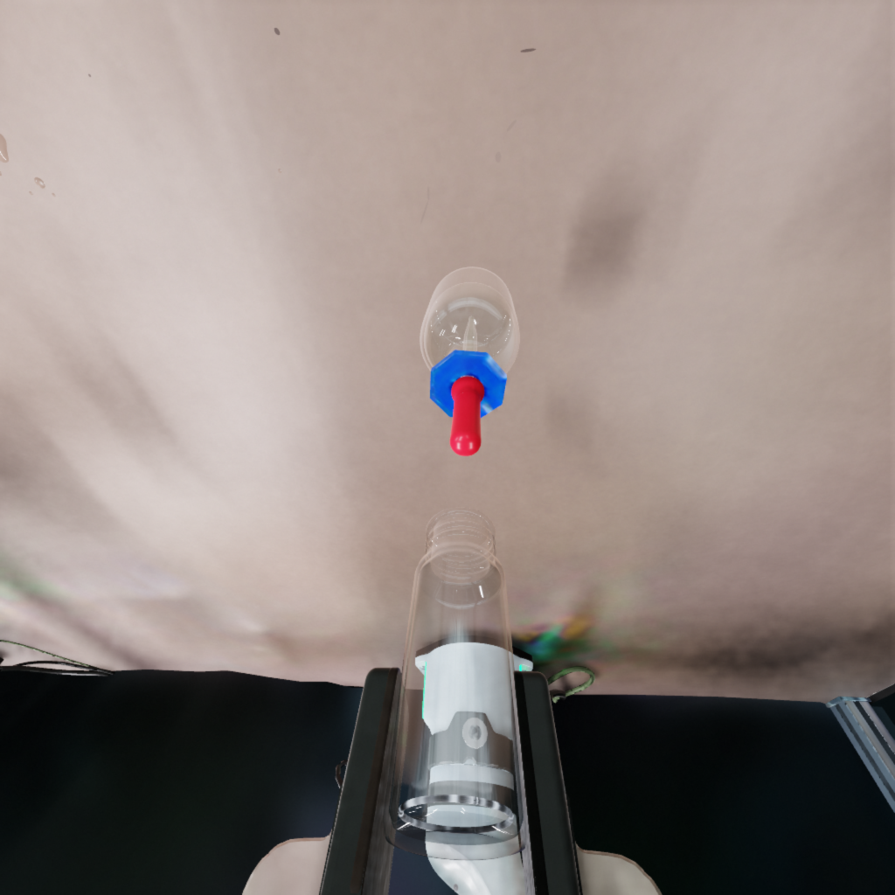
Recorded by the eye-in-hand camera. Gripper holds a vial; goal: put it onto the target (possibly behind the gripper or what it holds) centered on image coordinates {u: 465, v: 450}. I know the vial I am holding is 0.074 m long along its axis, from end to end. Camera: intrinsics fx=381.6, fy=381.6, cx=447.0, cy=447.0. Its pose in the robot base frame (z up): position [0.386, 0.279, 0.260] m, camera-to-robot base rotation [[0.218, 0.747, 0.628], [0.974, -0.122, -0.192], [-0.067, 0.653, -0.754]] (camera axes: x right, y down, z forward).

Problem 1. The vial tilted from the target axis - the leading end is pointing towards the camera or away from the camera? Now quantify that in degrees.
7° away
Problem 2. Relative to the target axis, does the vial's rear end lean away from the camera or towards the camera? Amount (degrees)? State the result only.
7° towards
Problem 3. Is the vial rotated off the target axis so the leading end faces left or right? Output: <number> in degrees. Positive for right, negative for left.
-1
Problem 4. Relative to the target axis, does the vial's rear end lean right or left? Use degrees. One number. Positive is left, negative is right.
-1
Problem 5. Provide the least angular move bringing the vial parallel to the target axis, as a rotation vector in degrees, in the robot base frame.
[3, 6, 0]
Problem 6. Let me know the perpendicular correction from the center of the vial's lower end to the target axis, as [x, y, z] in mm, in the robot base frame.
[-6.0, 1.6, 0.0]
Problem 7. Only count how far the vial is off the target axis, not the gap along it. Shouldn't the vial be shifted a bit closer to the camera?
Yes
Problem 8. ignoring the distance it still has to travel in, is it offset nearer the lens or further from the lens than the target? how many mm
further from the lens, 6.2 mm
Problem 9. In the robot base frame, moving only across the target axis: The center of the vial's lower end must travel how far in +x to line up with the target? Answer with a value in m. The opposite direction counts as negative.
-0.0060
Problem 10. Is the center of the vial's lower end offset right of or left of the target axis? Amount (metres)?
0.0002 m left
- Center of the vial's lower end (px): [460, 531]
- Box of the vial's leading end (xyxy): [425, 505, 495, 554]
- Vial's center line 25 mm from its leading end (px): [459, 597]
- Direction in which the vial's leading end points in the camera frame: [0.04, -0.56, 0.83]
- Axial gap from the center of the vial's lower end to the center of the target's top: 0.0344 m
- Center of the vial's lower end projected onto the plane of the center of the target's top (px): [464, 461]
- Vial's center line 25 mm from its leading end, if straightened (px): [457, 602]
